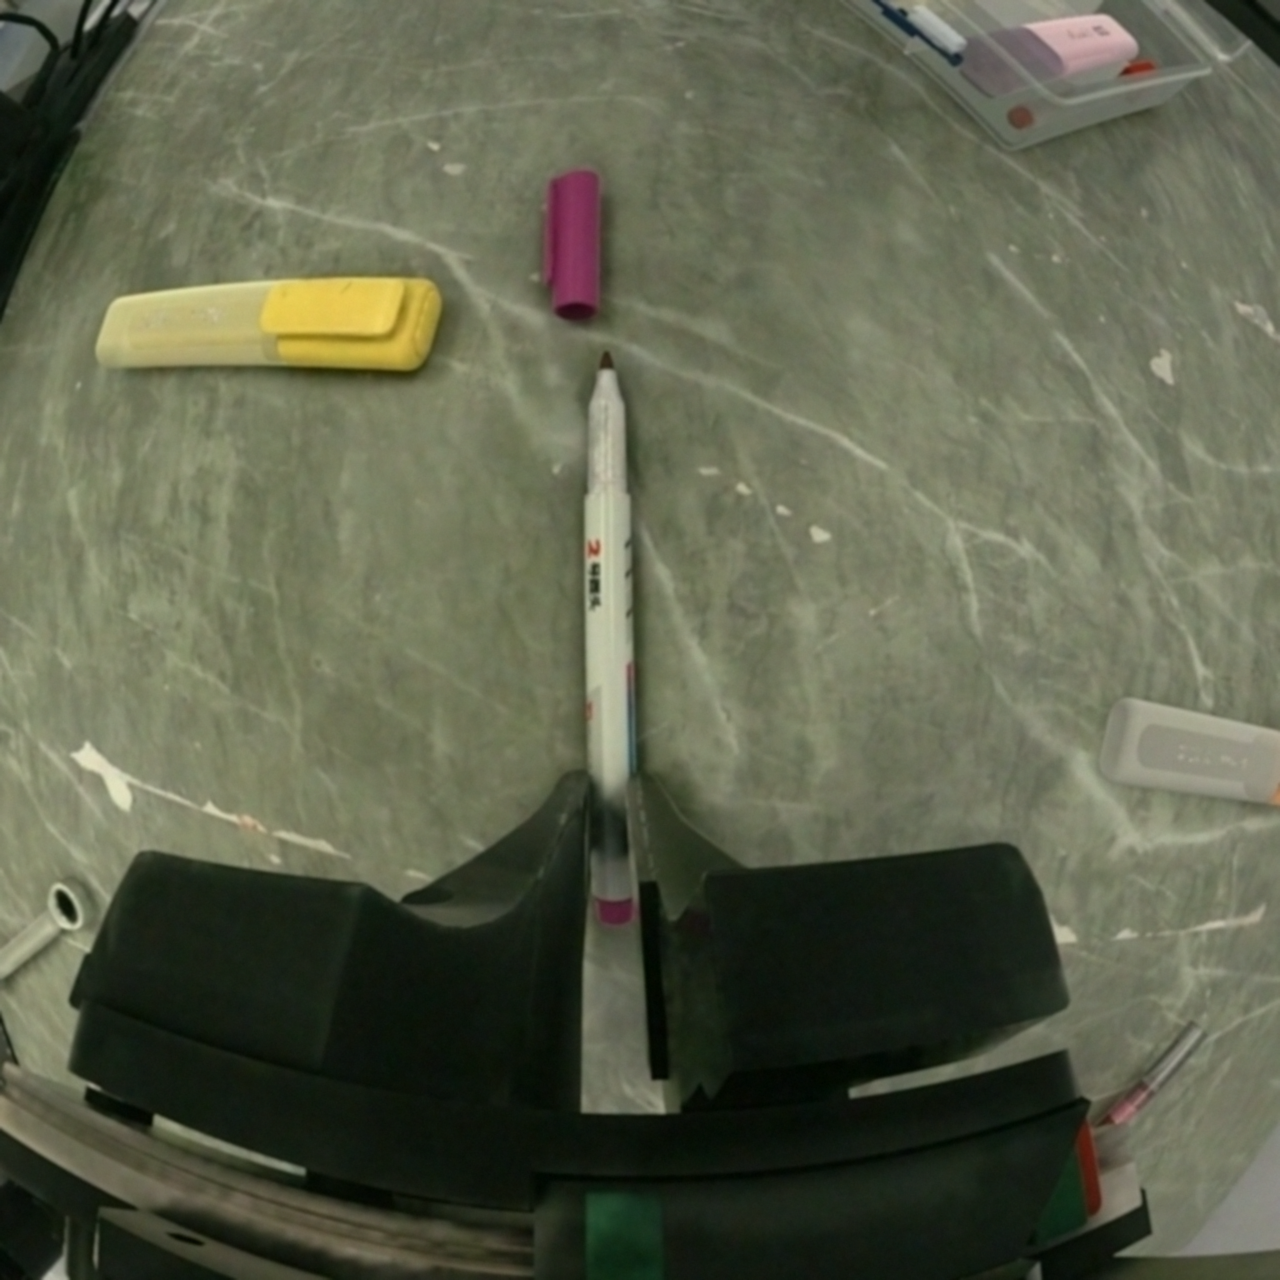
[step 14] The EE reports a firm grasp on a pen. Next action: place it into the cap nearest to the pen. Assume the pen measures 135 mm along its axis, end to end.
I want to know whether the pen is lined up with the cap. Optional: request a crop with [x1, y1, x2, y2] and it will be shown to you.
[490, 280, 710, 500]
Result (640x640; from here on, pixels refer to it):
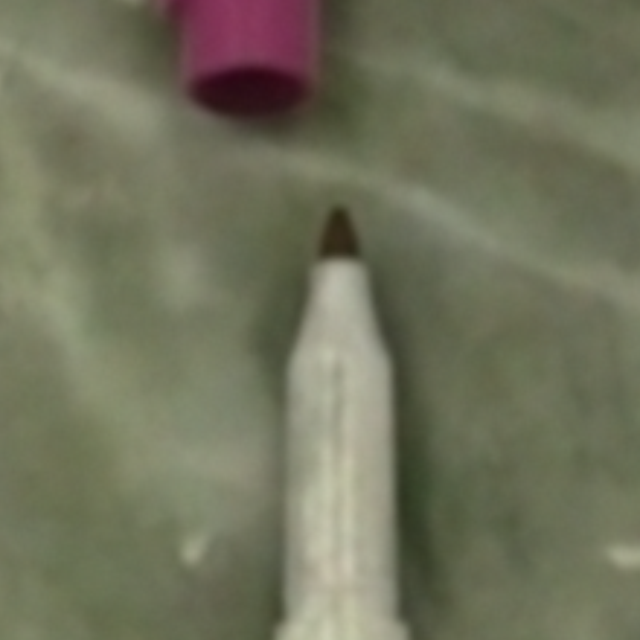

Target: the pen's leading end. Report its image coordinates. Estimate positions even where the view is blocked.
x=339, y=206

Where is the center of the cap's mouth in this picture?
x=249, y=92

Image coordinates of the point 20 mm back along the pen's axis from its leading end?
x=339, y=439

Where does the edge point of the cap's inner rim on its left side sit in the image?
x=192, y=94

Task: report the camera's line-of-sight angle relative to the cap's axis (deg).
63

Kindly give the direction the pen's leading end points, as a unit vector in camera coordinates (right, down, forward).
[-0.01, -1.00, -0.06]

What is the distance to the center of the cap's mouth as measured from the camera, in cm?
15.8 cm

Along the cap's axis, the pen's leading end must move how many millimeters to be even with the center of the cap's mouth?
10.8 mm

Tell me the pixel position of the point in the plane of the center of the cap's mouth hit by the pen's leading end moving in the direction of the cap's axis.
x=337, y=89
